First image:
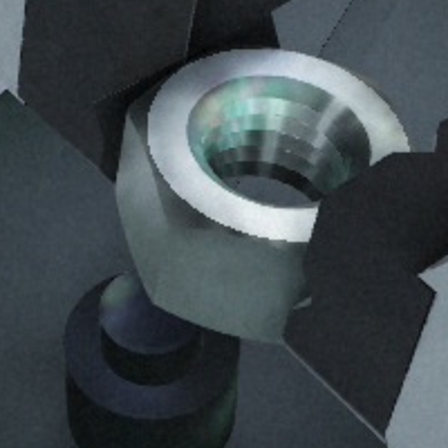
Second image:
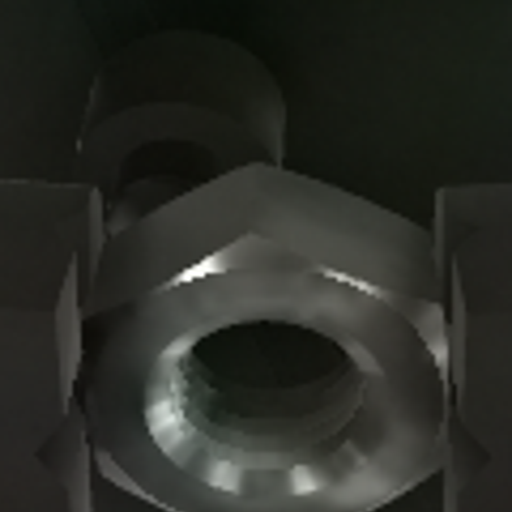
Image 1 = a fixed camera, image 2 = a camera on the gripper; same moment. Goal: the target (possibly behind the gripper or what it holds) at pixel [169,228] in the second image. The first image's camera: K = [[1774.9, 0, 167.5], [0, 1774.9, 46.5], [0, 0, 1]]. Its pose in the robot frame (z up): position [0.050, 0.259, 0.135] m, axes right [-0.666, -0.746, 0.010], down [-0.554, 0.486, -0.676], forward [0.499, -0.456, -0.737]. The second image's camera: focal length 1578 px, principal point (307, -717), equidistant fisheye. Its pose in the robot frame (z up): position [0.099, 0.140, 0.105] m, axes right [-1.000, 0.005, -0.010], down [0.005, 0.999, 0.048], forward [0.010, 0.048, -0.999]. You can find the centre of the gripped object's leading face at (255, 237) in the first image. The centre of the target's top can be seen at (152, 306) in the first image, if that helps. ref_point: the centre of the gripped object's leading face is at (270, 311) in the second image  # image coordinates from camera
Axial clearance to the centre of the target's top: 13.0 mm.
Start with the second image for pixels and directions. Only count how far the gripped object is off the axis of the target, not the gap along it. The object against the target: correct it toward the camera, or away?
away
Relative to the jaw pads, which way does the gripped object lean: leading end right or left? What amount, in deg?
0°
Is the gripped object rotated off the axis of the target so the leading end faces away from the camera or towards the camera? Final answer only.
away
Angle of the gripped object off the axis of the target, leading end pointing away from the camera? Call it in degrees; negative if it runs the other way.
8
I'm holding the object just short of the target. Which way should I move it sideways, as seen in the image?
Left.
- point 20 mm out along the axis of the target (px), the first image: (153, 145)
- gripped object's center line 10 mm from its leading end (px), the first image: (278, 141)
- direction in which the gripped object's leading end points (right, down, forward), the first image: [-0.12, 0.73, 0.67]
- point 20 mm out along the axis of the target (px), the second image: (138, 429)
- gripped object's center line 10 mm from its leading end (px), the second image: (267, 405)
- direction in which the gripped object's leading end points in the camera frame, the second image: [0.00, 0.09, 1.00]
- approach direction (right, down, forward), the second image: [0.01, -0.05, 1.00]
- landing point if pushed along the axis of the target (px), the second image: (276, 187)
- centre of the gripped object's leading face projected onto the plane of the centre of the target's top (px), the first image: (247, 337)
